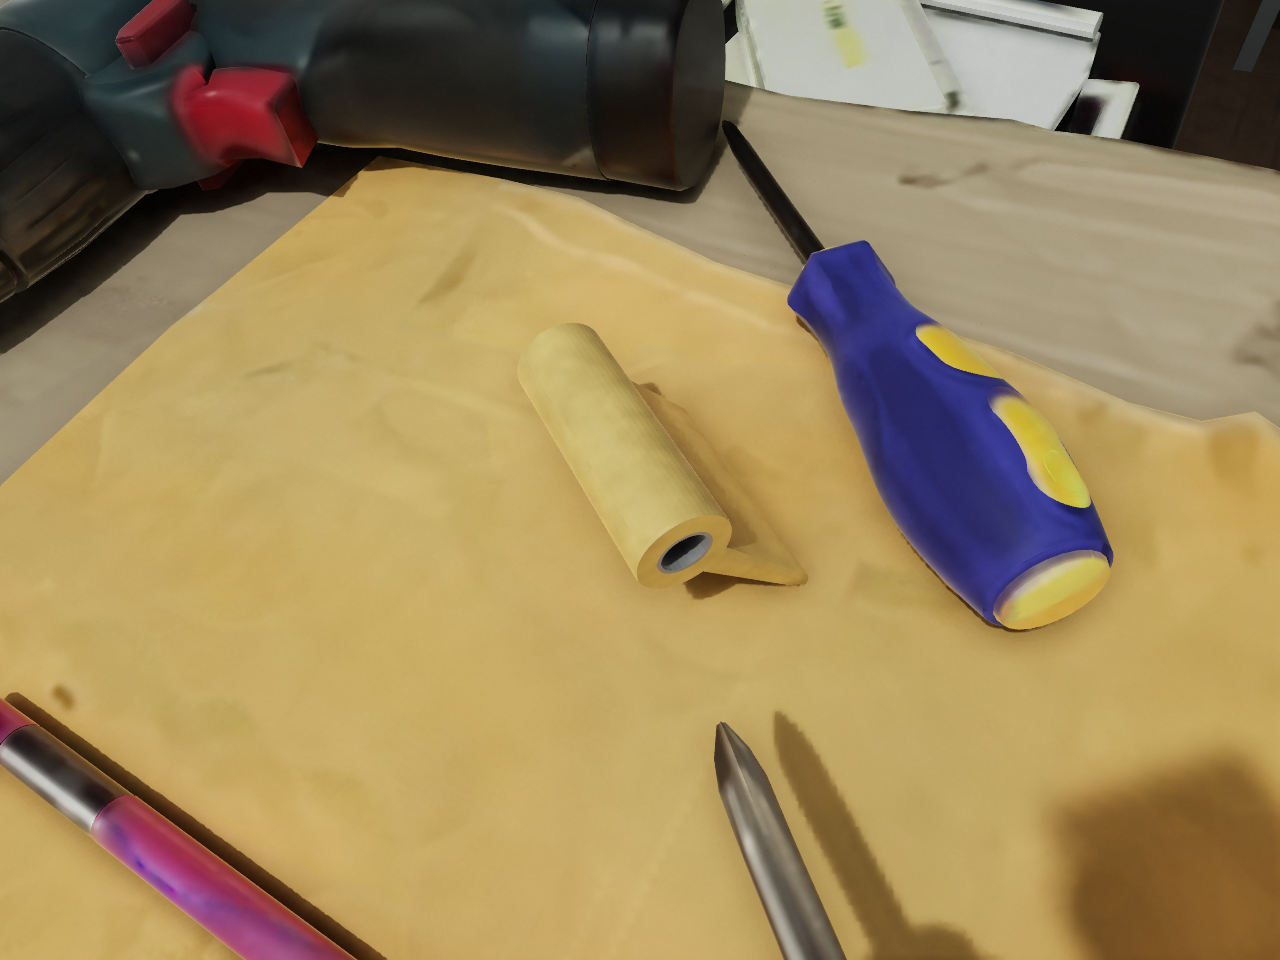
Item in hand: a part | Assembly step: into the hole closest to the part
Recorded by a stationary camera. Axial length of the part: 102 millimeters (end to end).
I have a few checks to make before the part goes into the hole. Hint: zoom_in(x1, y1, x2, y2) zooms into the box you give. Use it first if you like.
zoom_in(400, 470, 890, 960)
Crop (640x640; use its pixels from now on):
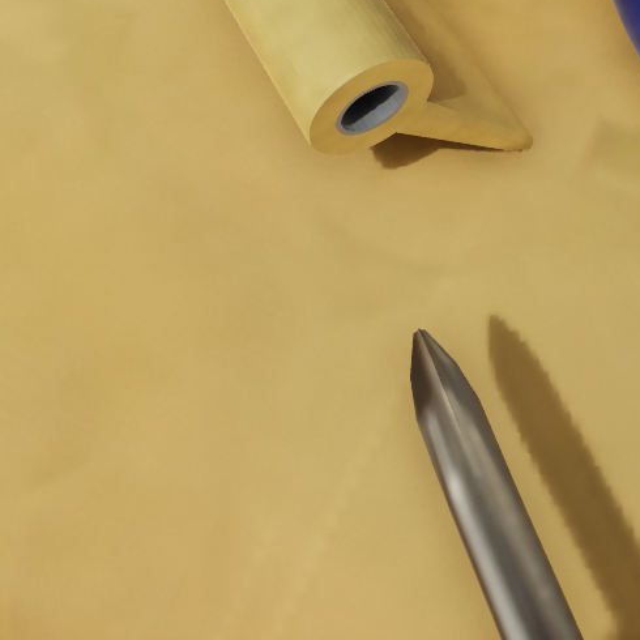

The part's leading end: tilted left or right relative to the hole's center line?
right

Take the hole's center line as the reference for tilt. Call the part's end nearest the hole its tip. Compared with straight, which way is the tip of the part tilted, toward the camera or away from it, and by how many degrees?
Away from the camera, 12.1°

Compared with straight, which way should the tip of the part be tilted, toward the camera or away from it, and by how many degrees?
Toward the camera, 12.1°

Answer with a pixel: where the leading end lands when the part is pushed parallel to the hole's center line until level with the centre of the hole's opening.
(295, 122)

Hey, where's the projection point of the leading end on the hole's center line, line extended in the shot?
(500, 305)

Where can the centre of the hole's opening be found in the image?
(372, 108)

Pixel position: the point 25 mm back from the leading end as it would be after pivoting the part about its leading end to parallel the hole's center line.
(576, 597)

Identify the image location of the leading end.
(418, 331)

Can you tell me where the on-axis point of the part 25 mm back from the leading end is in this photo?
(523, 606)

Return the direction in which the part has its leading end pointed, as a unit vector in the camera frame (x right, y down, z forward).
[-0.25, -0.64, 0.73]

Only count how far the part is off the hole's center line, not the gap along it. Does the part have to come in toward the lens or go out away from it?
out

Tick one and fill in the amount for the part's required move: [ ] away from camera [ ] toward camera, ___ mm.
Away from camera, 6.1 mm
